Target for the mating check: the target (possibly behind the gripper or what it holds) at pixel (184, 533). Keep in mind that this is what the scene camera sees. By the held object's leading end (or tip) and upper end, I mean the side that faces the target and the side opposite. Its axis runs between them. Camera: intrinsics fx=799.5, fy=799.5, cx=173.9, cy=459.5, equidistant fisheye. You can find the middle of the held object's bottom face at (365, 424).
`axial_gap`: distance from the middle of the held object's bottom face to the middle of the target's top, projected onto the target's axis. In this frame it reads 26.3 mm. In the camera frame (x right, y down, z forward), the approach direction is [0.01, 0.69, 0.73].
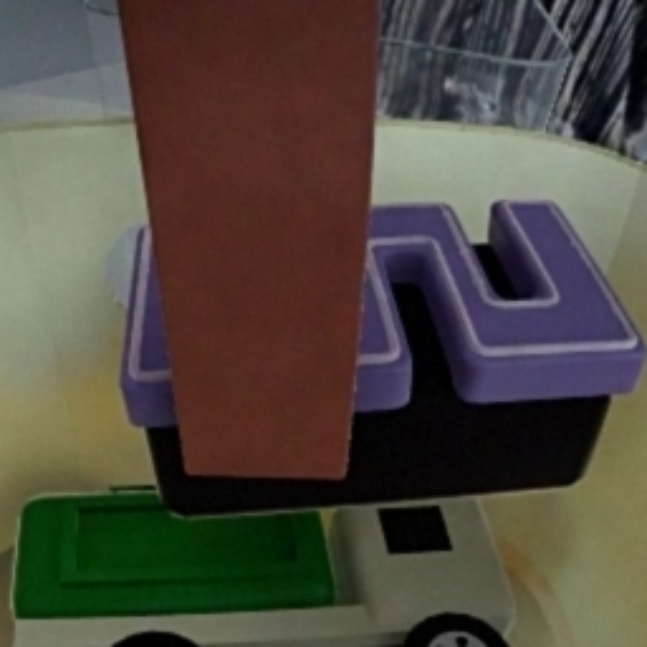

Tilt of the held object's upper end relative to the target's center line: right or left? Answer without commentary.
left
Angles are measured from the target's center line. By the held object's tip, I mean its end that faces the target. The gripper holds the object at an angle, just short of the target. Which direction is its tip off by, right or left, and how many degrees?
Right, 7 degrees
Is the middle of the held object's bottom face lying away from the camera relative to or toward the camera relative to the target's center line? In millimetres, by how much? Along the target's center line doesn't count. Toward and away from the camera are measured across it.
away, 6 mm
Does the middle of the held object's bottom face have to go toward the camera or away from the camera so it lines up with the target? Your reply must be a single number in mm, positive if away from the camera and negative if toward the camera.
-6
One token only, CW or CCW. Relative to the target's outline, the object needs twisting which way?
CCW
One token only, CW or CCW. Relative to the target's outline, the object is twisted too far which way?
CW
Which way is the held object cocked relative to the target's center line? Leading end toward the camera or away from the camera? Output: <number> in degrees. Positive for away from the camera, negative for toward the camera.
1
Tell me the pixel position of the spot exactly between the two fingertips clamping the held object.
(272, 326)
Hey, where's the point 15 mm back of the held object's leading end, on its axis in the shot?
(368, 352)
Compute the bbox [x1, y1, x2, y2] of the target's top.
[57, 487, 315, 583]
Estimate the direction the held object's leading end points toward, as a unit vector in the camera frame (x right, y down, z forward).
[0.14, 0.68, 0.72]
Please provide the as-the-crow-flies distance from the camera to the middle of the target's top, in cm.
14.5 cm
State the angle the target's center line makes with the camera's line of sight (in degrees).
38°
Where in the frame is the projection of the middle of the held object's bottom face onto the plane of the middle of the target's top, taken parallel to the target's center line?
(341, 526)
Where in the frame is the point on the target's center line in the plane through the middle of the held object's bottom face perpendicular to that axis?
(184, 430)
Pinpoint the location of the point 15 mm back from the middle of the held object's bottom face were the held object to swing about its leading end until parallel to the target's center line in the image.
(381, 351)
